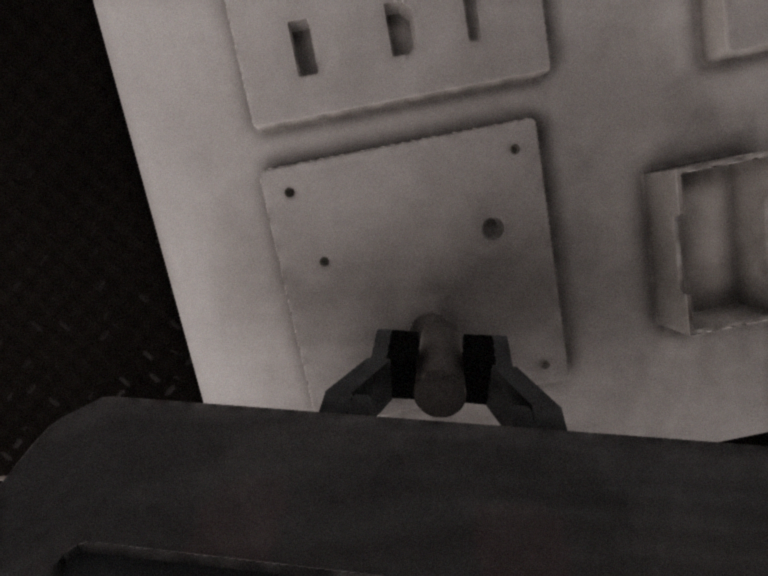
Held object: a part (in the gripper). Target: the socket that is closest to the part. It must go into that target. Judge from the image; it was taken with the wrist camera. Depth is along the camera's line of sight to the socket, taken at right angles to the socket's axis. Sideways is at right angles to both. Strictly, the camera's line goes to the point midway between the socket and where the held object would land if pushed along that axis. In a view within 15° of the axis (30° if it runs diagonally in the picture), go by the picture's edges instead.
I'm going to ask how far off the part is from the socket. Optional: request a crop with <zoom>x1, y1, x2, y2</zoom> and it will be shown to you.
<zoom>390, 280, 530, 420</zoom>
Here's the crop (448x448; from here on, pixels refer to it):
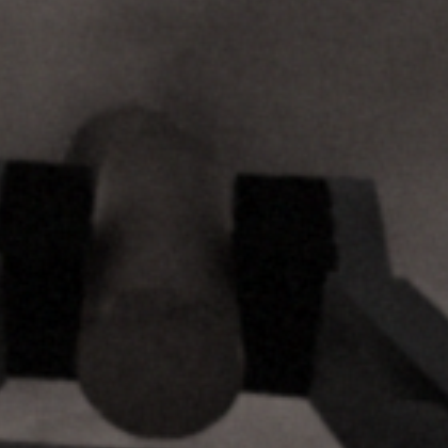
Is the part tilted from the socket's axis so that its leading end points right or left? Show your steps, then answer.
Leading end at (161, 183)
30 mm back along its center line: (160, 281)
If it were straight, that would be at (206, 258)
The difference has a component of 51.6 px left
At about 9.38 px/mm, that's 51.6 / 9.38 = 5.5 mm
Its back end leans asin(5.5 / 30) = 11° that way, so its leading end points right
Final answer: right
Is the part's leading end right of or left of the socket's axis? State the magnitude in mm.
right, 2.5 mm
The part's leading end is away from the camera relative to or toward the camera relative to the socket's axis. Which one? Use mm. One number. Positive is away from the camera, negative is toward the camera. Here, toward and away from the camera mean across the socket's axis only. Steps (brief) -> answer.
Leading end at (161, 183), socket at (130, 168)
Gap along the axis ≈ 5.5 mm
Pushed straight in, it lands at (155, 171)
Its miss has a component of 15.1 px away from the camera
Scale that way ≈ 7.4 px/mm
Offset = 15.1 / 7.4 = 2.0 mm
Final answer: 2.0
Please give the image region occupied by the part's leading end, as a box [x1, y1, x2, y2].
[99, 123, 225, 241]
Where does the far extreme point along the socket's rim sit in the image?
(162, 223)
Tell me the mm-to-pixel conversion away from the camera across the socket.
7.4
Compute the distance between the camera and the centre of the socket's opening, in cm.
19.2 cm
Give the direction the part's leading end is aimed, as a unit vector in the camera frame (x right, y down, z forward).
[0.12, -0.25, 0.96]
